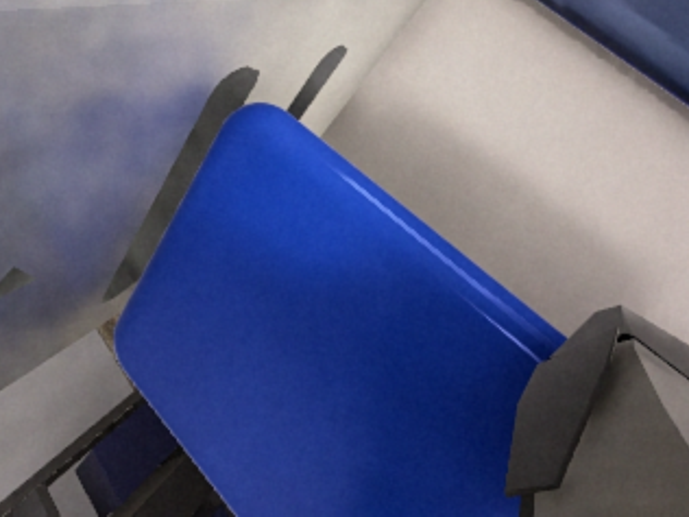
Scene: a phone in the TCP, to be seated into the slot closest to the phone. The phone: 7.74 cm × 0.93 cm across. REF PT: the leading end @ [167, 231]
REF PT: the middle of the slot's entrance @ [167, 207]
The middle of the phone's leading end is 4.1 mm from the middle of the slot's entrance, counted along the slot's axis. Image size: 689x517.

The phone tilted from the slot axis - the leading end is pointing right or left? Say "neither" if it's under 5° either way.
Left
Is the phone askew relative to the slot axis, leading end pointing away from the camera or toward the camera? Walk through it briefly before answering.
If it were straight, the phone would be seen about 74° from end-on
It's seen about 73° from end-on
Its back end leans 74 - 73 = 1° toward the camera, so its leading end points away from the camera
Final answer: Away
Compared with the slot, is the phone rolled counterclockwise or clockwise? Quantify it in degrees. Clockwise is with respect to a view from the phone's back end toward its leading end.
Clockwise, 7°
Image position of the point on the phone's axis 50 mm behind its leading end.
[362, 439]
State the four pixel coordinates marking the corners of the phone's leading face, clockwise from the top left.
[227, 103], [247, 98], [126, 319], [105, 334]
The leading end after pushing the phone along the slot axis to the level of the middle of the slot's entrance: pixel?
[155, 216]
